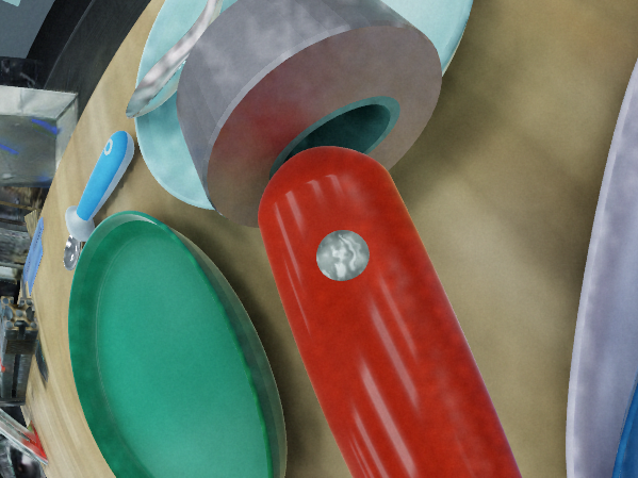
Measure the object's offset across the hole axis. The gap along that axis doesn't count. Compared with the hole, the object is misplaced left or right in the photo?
Left

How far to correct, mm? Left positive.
-4.2 mm

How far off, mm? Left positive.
4.2 mm

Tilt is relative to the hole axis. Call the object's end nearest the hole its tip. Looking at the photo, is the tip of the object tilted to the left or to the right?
To the right.

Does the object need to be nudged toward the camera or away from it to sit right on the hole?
Away from it

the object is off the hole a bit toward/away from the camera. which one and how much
toward, 4.0 mm
